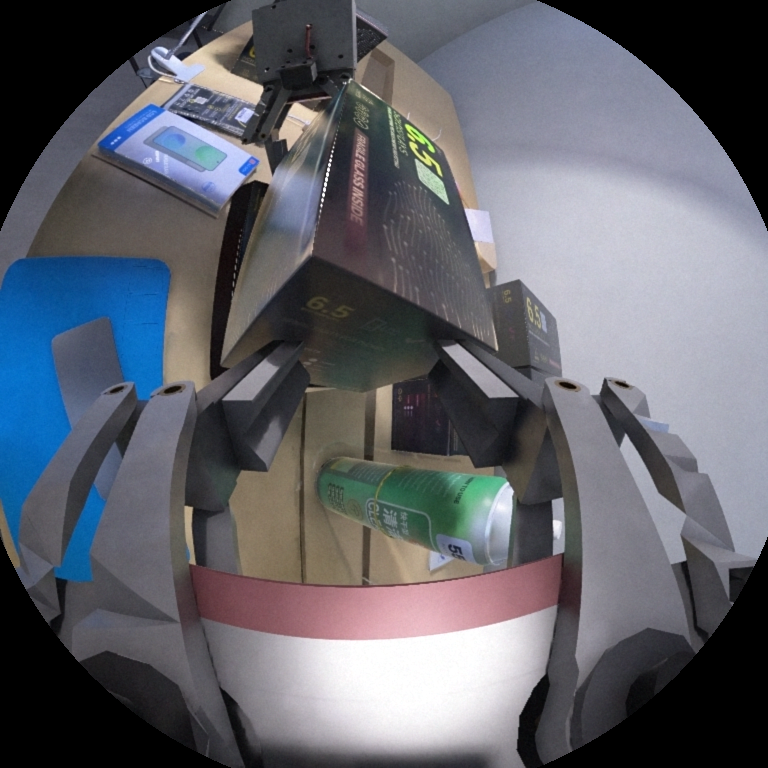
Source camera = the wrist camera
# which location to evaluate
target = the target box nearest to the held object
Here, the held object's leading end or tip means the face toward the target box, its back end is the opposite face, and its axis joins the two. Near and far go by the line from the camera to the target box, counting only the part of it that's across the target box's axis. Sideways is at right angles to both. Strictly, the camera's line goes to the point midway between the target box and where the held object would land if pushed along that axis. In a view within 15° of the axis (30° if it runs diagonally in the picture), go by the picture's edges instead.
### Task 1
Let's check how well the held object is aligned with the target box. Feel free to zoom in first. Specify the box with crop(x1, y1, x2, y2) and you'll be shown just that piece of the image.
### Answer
crop(110, 110, 510, 510)
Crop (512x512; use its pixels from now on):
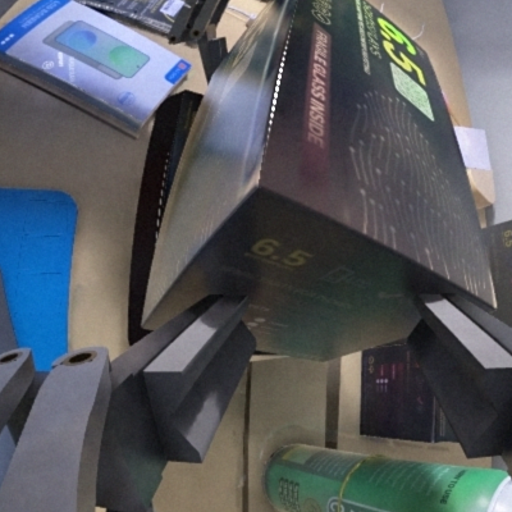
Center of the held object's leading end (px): (256, 195)
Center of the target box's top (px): (236, 213)
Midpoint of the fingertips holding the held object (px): (331, 314)
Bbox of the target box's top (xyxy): [152, 88, 304, 356]
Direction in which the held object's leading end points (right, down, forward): [-0.68, 0.21, 0.70]
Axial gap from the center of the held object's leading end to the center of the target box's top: 25.3 mm
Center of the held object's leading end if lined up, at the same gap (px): (257, 195)
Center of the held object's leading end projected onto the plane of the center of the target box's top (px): (236, 212)
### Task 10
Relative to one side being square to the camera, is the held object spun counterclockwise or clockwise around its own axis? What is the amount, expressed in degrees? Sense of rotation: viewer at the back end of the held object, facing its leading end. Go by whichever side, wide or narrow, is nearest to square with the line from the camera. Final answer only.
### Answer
Counterclockwise, 28°
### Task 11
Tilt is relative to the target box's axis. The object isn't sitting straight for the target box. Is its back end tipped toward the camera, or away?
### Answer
Away
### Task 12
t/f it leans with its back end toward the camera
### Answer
false
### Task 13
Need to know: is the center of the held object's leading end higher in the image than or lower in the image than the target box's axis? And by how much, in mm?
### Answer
Higher, 0.4 mm
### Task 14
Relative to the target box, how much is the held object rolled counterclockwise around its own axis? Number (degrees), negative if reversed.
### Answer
-9
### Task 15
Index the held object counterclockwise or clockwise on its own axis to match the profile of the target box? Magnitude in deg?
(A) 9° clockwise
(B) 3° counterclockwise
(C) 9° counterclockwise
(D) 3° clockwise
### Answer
C
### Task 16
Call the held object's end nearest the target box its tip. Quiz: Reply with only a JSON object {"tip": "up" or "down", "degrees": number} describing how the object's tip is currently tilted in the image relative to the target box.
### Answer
{"tip": "down", "degrees": 5}
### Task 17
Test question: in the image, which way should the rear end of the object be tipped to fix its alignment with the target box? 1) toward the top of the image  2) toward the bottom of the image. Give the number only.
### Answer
2
